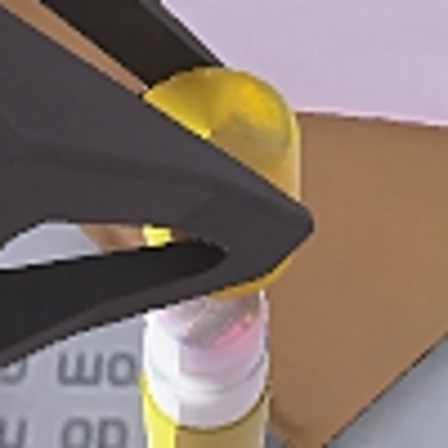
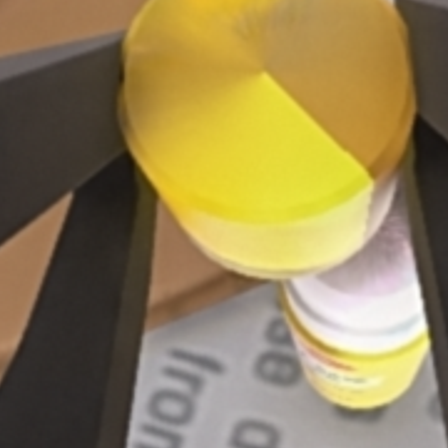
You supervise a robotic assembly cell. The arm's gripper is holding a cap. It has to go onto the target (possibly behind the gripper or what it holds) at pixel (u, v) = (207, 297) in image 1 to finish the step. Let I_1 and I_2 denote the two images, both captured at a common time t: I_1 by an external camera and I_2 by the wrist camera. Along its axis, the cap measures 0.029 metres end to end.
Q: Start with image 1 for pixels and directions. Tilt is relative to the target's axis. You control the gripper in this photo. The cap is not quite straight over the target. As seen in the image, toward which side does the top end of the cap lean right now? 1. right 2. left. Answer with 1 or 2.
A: 2
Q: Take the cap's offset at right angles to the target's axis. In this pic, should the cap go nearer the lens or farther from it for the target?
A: Nearer
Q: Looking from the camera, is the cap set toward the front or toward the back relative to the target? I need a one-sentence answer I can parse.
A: It is set toward the back.
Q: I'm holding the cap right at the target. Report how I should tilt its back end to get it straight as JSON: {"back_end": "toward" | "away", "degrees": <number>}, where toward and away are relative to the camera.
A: {"back_end": "away", "degrees": 2.8}
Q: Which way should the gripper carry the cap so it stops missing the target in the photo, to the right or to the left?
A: It should carry it to the left.
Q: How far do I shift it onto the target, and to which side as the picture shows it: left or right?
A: 2.3 mm to the left
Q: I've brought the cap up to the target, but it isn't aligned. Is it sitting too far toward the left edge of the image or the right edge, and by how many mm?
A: The right edge, 2.3 mm
